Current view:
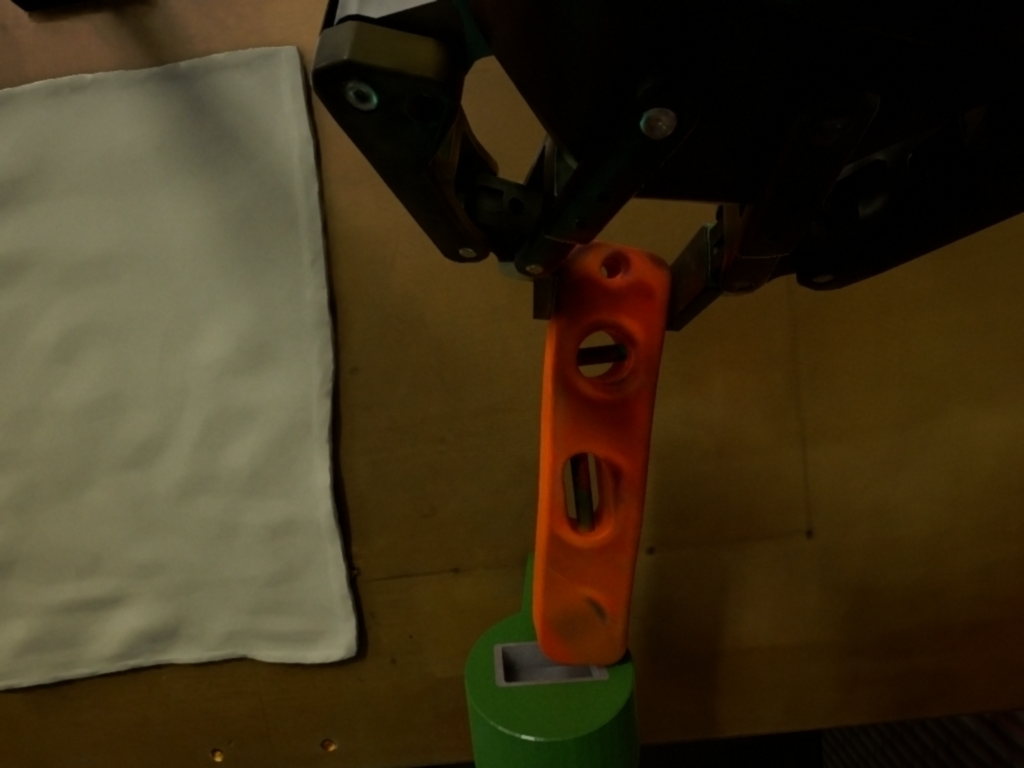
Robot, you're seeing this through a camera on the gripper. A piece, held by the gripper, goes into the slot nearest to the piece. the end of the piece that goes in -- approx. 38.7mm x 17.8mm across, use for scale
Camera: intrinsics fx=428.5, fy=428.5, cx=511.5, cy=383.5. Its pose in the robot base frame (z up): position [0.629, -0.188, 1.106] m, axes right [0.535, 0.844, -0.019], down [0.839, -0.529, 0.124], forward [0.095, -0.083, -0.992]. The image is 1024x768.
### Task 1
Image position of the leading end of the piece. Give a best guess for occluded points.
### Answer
(576, 650)

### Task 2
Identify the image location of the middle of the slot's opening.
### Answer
(547, 660)

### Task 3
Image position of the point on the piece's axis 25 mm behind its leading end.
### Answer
(580, 599)

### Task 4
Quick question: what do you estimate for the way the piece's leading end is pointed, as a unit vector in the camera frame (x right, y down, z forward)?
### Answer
[-0.05, 0.99, 0.17]

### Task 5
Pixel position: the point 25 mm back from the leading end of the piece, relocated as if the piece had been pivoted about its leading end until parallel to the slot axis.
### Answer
(571, 598)

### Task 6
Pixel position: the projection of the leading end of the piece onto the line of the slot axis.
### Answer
(547, 655)

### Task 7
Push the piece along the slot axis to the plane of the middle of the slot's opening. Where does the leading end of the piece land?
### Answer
(576, 655)

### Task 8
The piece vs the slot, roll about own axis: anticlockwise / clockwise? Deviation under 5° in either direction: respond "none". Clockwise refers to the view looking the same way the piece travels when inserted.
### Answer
none

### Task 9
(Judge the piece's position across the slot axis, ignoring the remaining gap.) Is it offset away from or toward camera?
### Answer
Away

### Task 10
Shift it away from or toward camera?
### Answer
Toward

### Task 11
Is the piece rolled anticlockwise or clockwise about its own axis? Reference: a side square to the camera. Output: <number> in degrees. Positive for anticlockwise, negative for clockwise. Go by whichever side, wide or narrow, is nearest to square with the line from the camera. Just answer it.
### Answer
12

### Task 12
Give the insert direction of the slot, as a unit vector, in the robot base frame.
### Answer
[0.89, -0.45, 0.00]

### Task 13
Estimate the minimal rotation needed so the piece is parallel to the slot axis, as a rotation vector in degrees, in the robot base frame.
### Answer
[-1, -2, 8]

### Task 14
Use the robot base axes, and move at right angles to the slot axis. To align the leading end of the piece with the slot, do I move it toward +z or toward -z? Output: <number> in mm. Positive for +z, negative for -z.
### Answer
1.6

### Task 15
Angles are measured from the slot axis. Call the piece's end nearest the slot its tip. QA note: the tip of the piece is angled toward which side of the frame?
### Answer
Left

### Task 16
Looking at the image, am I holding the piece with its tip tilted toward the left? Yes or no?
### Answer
Yes

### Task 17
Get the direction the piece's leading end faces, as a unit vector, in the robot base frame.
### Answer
[0.82, -0.58, -0.04]

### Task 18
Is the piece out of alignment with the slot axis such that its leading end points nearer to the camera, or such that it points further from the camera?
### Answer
further

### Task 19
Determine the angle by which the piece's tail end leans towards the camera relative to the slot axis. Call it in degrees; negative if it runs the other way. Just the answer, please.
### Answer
2
